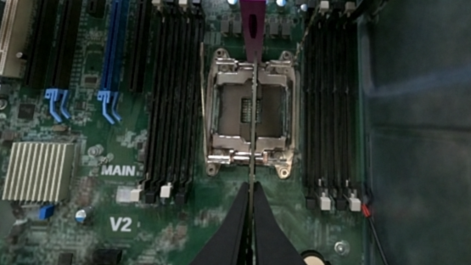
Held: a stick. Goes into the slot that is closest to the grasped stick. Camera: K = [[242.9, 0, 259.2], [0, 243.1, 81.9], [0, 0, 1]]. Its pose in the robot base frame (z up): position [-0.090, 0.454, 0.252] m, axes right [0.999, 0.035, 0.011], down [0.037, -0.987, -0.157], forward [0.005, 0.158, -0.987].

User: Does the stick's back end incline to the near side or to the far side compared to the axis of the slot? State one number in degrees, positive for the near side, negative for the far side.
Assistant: 10
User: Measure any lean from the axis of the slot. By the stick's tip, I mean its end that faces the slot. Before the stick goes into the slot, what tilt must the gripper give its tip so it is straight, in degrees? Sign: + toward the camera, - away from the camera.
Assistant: +10°
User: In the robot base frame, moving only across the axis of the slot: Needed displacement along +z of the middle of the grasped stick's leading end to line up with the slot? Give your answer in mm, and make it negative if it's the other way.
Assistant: 9.4
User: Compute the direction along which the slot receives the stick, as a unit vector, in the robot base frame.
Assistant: [0.00, 1.00, 0.00]
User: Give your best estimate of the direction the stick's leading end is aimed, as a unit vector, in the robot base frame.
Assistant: [-0.01, 0.99, -0.17]
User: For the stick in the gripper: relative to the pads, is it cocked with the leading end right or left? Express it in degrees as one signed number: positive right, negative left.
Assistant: 1
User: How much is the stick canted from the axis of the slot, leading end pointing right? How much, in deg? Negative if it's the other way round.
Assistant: 0
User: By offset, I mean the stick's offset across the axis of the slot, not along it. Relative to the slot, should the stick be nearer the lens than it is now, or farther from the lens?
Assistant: Nearer
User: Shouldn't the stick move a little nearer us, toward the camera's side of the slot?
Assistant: Yes
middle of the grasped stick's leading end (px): (255, 63)
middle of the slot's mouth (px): (253, 28)
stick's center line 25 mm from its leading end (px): (254, 108)
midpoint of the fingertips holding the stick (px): (250, 186)
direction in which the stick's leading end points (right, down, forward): [0.02, -0.95, 0.32]
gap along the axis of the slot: 16.6 mm
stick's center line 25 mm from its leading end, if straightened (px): (253, 109)
